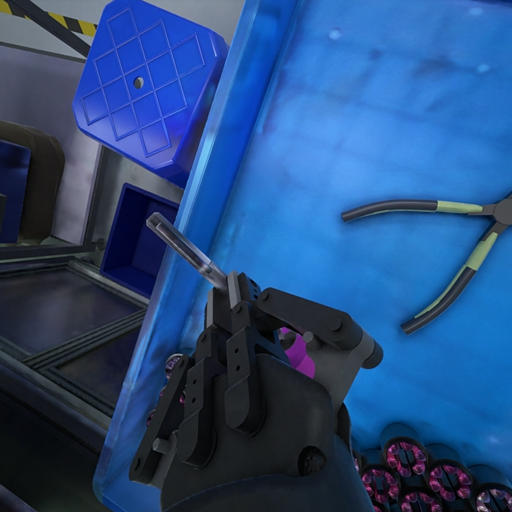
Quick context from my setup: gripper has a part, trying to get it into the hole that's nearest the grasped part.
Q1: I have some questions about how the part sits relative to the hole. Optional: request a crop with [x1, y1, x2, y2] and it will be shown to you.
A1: [250, 280, 350, 380]
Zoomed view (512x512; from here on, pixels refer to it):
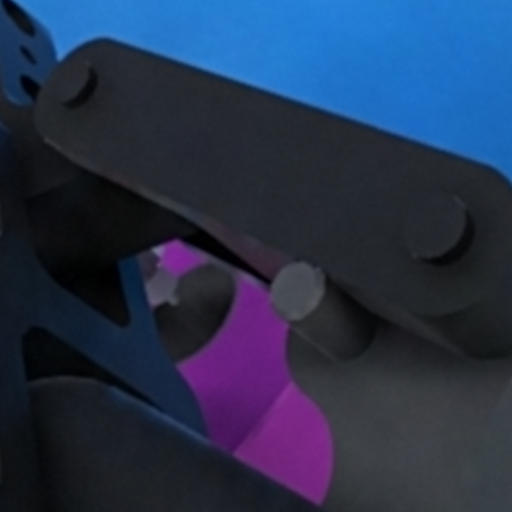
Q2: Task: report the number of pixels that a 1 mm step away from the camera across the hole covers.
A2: 3.8
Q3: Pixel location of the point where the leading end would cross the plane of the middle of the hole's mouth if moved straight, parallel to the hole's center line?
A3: [183, 307]
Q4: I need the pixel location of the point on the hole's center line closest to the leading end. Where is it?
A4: [183, 307]
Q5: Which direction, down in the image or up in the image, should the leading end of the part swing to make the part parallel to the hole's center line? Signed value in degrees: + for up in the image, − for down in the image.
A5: -1
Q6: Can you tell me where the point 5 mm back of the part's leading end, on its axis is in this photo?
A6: [156, 282]
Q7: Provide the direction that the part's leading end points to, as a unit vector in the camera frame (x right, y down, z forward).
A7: [0.68, 0.67, 0.30]
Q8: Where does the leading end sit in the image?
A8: [178, 302]
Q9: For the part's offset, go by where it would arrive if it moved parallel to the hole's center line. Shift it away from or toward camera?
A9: Toward
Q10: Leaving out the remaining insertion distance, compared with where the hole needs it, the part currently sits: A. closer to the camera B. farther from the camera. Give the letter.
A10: B
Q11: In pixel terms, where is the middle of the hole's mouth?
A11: [189, 312]
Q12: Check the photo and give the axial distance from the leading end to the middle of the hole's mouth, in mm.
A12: 1.3 mm
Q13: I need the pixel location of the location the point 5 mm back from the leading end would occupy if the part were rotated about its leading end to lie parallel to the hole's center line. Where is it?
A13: [156, 282]
